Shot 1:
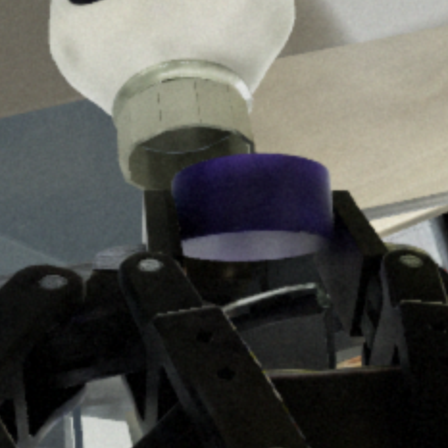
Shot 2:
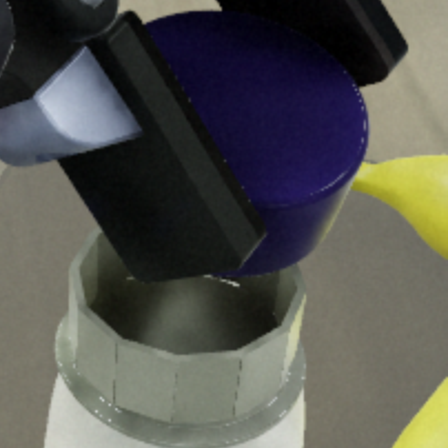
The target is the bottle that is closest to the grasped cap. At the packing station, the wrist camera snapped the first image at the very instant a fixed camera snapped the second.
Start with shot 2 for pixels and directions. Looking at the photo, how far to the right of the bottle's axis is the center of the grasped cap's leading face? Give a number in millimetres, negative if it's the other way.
1.4
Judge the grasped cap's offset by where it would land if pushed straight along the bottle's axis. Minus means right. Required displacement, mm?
1.4 mm
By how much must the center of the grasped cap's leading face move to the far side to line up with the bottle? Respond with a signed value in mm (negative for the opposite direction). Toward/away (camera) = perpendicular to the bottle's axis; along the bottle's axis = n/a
-15.1
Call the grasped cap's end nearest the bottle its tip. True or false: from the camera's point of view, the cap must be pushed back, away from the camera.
False
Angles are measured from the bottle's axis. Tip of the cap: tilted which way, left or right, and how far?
11° to the left
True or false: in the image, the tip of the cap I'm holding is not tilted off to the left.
False
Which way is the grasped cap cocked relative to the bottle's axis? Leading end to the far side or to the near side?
far side
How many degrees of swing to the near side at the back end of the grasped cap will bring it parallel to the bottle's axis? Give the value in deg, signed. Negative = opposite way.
-10
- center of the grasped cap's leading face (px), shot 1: (249, 178)
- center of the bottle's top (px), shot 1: (188, 163)
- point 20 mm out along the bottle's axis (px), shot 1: (197, 231)
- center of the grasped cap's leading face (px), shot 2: (205, 174)
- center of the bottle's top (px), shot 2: (186, 277)
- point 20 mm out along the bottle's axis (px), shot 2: (195, 178)
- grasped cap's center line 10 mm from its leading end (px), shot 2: (222, 133)
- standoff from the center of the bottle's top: 8.7 mm
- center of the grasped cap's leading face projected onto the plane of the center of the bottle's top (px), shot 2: (201, 215)
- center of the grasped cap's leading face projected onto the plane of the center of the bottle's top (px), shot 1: (244, 150)
